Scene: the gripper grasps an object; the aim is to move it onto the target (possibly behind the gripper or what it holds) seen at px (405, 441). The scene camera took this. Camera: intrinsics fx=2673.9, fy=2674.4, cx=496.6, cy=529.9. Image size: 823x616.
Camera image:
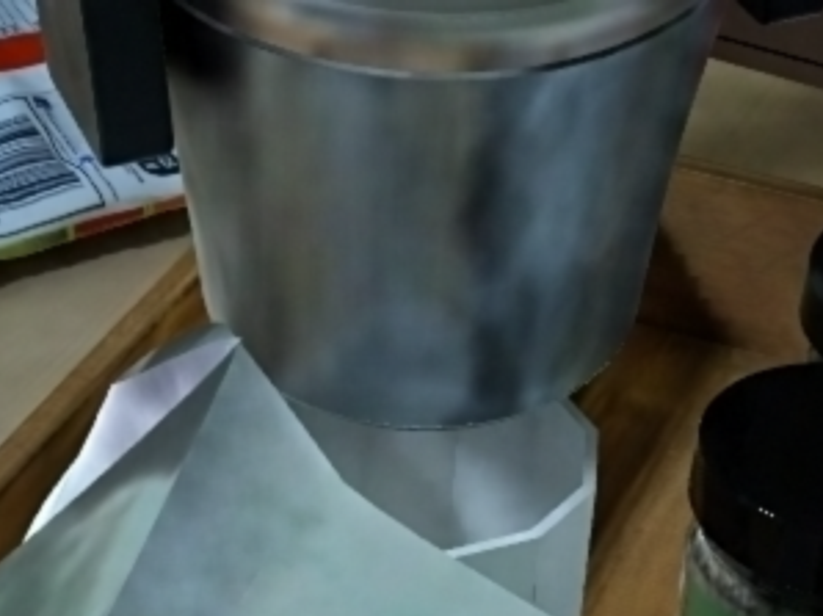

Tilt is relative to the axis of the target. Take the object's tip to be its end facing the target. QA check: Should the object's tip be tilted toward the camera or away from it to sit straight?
The tip should be tilted 11° toward the camera.
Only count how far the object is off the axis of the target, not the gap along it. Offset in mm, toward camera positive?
-15.1 mm
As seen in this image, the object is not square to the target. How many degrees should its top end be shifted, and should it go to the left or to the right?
2 degrees, to the right
